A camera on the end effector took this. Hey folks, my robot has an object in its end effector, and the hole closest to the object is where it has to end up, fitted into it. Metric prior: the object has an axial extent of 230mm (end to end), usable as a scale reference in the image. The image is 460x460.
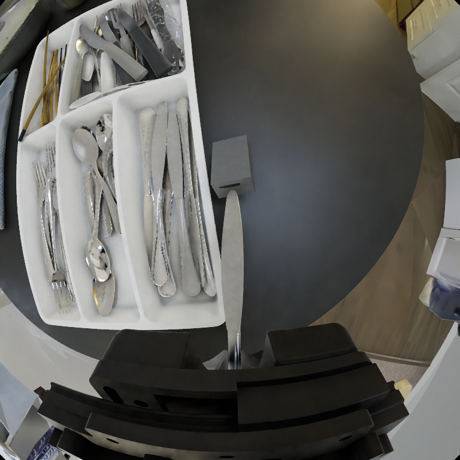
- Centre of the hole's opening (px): (229, 186)
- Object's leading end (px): (232, 190)
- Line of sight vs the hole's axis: 51.3 degrees
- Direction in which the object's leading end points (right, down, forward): [-0.01, -0.95, 0.32]
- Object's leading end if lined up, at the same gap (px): (229, 188)
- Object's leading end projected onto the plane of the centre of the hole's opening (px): (232, 188)
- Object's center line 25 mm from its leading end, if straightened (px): (232, 215)
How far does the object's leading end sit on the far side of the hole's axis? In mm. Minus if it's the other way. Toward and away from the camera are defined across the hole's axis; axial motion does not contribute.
2.7
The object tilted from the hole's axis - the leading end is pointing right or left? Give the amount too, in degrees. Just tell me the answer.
0.4 degrees right
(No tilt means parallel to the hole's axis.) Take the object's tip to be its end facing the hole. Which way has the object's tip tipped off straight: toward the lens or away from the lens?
Toward the lens, by 8.7°.
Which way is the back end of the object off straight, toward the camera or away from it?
Away from the camera, by 8.7°.
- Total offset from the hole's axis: 3.4 mm
